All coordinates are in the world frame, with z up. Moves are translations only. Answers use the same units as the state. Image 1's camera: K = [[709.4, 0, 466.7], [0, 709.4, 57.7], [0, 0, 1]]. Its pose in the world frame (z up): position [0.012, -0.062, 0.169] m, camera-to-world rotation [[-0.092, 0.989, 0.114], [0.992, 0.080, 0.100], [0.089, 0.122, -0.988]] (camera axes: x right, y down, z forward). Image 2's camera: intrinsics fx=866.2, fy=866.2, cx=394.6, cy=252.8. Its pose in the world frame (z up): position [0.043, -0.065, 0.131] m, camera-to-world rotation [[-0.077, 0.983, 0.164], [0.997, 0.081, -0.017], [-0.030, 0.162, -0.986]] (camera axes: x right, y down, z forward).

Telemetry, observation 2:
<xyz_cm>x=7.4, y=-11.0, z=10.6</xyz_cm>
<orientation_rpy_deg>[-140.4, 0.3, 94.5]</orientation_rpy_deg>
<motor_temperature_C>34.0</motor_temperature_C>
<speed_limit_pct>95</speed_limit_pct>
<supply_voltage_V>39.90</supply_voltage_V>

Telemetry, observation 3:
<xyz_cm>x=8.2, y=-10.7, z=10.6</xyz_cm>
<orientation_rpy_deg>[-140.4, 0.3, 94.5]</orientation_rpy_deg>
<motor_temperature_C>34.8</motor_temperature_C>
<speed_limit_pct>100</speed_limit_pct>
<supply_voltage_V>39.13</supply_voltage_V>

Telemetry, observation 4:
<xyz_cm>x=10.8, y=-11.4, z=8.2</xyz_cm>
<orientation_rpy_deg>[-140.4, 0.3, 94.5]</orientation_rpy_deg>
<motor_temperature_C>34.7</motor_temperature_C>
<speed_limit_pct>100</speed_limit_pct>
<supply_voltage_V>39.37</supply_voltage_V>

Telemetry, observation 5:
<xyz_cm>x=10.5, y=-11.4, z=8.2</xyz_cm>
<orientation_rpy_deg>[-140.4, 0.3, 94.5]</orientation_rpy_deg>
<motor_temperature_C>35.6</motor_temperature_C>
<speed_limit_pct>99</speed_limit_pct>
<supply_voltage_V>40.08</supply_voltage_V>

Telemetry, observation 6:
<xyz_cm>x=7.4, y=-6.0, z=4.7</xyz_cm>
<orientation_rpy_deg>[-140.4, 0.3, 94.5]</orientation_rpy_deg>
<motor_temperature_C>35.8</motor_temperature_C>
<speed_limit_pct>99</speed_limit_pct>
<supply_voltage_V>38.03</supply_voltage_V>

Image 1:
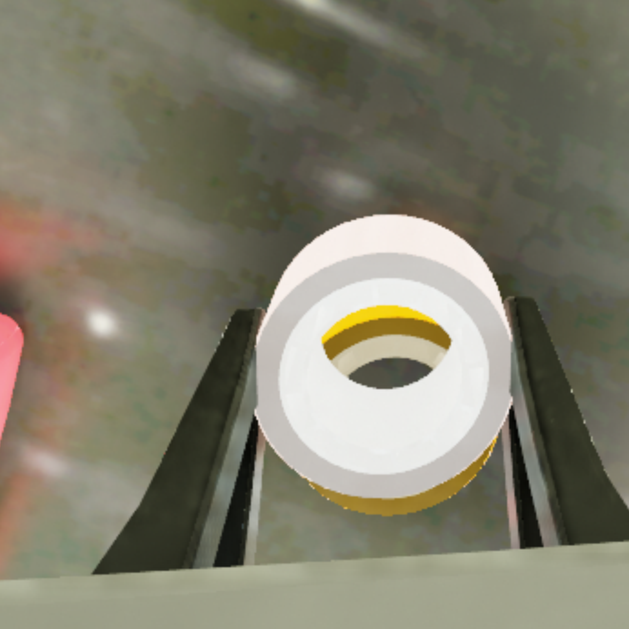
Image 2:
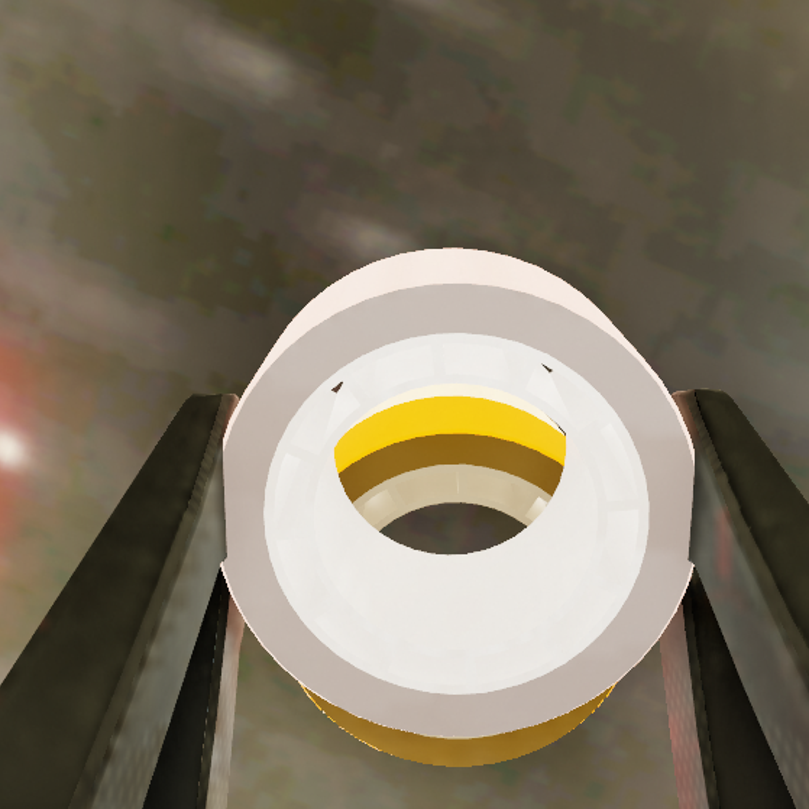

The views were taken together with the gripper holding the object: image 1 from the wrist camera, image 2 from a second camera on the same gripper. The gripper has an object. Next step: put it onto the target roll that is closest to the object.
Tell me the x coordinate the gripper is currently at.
7.4 cm

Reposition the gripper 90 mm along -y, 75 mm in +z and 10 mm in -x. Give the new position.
x=6.4, y=-15.0, z=12.2
